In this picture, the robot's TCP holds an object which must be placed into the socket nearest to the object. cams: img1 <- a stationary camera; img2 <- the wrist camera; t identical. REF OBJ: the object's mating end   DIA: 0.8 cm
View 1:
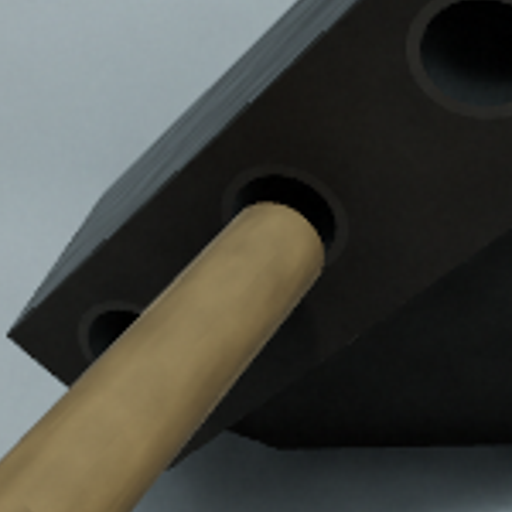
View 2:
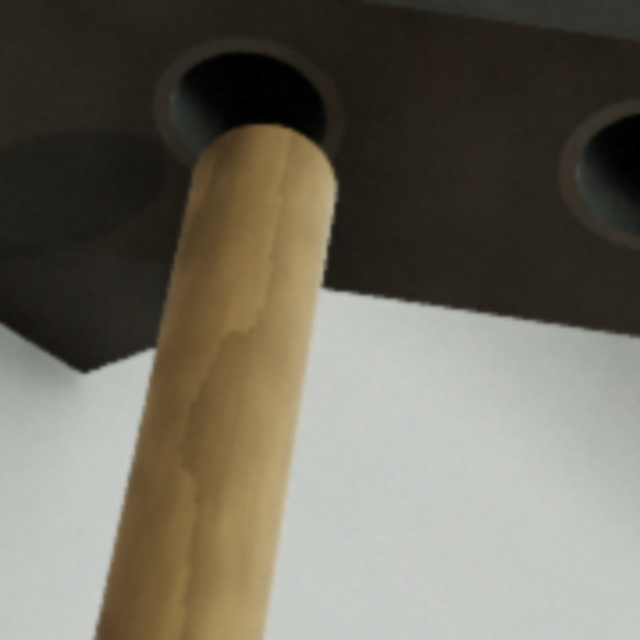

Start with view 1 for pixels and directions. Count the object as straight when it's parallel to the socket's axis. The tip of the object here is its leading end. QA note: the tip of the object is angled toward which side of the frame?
Right
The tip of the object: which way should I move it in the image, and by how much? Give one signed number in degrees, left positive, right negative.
9°
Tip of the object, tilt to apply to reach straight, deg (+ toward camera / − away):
6°
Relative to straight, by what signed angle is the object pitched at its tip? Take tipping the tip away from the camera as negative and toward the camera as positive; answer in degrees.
-6°
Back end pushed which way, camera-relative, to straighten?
Away from the camera.
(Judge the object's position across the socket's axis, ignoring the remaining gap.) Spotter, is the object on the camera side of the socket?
Yes
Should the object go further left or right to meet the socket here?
left
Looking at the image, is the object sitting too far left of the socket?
No
